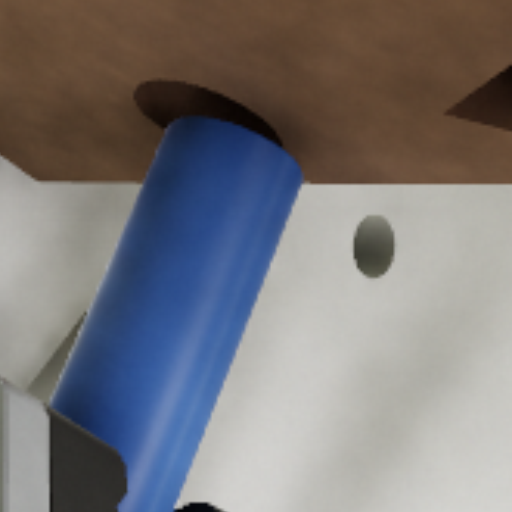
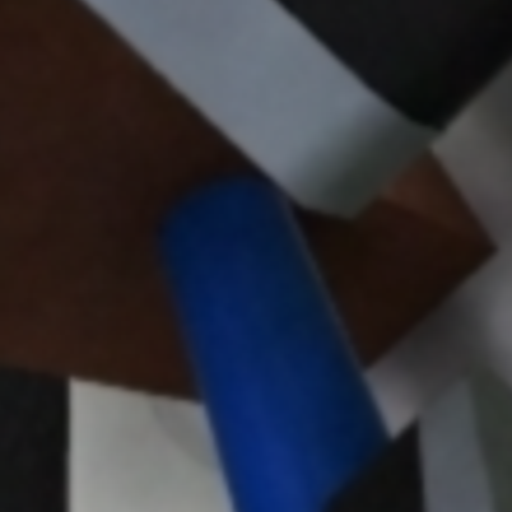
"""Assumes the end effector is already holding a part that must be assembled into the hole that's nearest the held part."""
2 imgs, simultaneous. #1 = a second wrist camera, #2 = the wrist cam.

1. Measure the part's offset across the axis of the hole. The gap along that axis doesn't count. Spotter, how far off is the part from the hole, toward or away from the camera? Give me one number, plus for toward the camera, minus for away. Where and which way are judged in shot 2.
+3.9 mm
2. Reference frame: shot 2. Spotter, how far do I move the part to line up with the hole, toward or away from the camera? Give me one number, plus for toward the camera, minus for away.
-3.9 mm
